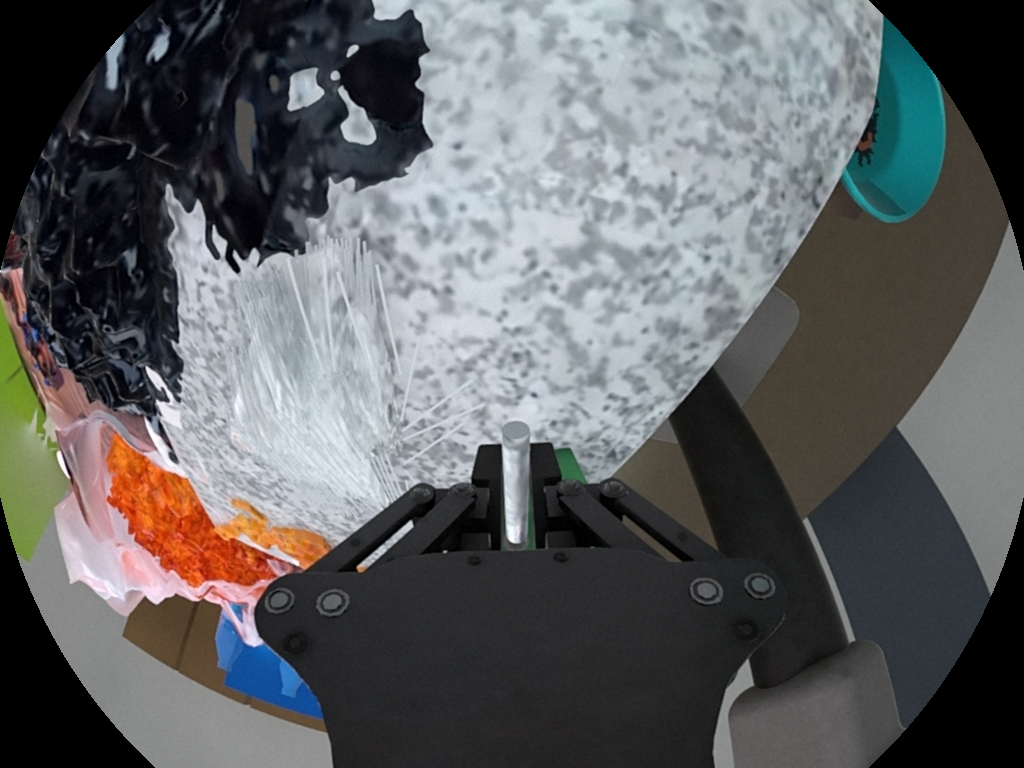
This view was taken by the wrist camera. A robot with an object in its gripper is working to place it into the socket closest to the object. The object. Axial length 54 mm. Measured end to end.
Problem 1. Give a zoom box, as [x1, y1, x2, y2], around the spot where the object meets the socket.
[450, 490, 550, 590]
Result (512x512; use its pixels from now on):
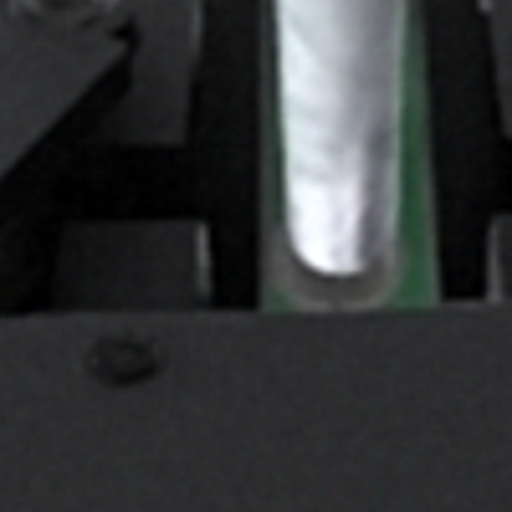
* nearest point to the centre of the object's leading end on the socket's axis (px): [337, 205]
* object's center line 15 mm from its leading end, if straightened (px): [342, 130]
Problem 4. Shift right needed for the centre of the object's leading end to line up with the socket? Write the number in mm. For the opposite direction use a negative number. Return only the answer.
-0.4
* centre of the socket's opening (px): [338, 256]
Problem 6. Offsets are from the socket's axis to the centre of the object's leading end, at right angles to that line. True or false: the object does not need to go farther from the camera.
False
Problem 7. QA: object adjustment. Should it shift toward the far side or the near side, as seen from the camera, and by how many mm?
Far side, 2.1 mm
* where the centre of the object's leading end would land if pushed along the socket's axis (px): [343, 279]
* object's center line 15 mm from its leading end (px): [341, 115]
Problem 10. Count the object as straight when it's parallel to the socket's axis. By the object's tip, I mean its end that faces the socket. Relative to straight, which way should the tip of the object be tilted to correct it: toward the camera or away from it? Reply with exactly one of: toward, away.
away
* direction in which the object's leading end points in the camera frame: [0.02, 0.83, 0.56]
